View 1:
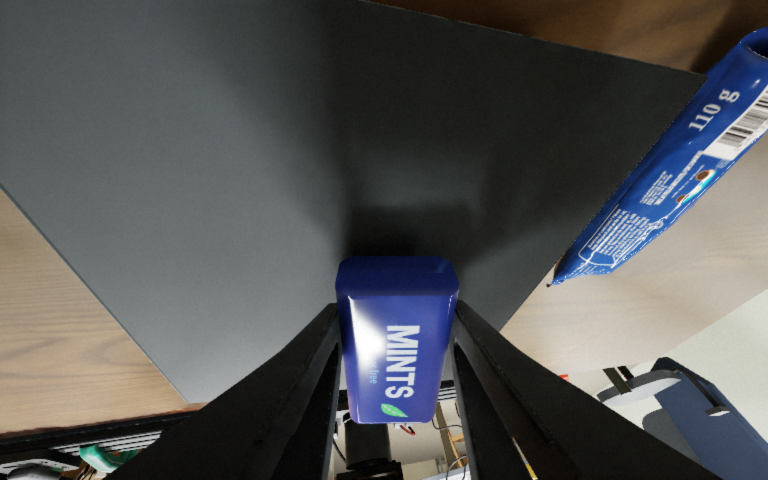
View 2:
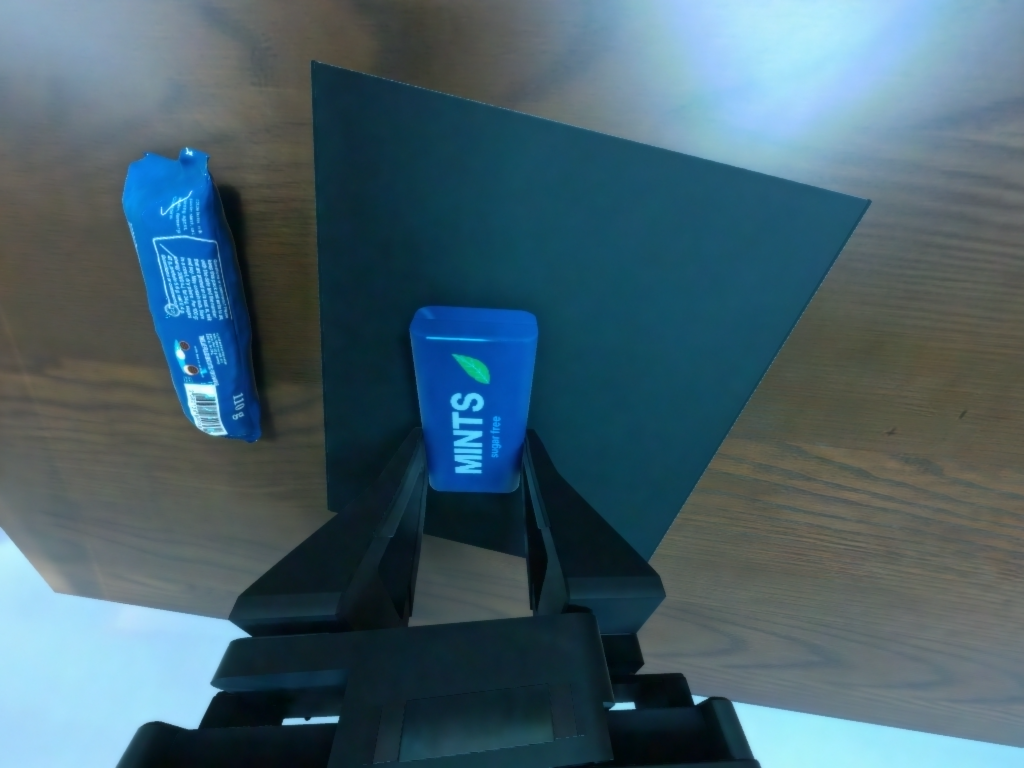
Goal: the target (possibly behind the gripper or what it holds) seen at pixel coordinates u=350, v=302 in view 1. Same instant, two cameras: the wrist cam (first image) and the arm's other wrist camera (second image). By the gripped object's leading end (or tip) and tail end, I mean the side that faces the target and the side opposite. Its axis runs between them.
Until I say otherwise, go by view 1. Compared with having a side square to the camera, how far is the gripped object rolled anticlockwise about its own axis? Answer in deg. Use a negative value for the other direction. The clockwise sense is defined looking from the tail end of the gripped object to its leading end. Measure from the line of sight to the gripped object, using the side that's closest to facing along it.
-3

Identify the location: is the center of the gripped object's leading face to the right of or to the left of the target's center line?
Right

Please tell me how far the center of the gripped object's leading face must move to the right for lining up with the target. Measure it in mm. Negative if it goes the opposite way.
-17.3

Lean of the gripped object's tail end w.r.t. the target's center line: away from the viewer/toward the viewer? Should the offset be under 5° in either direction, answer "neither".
Toward

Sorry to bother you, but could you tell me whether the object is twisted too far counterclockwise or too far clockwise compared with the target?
Counterclockwise

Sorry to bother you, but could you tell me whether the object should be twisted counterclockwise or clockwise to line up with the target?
Clockwise

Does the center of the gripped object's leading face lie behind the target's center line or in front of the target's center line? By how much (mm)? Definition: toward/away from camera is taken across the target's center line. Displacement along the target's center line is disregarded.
Behind, 8.1 mm

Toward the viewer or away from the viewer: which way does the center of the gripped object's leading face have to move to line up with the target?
Toward

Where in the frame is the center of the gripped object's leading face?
[392, 327]

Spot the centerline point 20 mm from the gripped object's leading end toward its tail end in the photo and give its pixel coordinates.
[394, 368]

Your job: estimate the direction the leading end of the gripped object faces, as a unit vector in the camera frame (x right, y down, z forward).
[-0.01, -0.51, 0.86]

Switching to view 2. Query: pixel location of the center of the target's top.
[520, 401]

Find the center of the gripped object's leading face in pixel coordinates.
[477, 393]

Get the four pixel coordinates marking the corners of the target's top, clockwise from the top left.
[306, 56], [877, 199], [635, 586], [325, 511]

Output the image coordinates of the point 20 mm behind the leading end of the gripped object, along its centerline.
[473, 427]

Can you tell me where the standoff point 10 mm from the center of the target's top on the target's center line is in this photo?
[518, 412]

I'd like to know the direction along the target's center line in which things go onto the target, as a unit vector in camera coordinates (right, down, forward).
[0.10, -0.43, 0.90]

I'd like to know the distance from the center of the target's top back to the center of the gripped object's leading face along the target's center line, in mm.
10.3 mm

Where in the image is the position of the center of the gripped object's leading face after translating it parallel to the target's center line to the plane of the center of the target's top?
[481, 382]

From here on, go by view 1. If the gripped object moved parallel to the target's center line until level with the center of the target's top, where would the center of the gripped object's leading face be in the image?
[389, 307]

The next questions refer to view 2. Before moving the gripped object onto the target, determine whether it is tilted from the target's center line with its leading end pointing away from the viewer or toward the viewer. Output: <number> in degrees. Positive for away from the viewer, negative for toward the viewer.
-10

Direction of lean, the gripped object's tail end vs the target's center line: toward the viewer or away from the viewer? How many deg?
Away, 10°
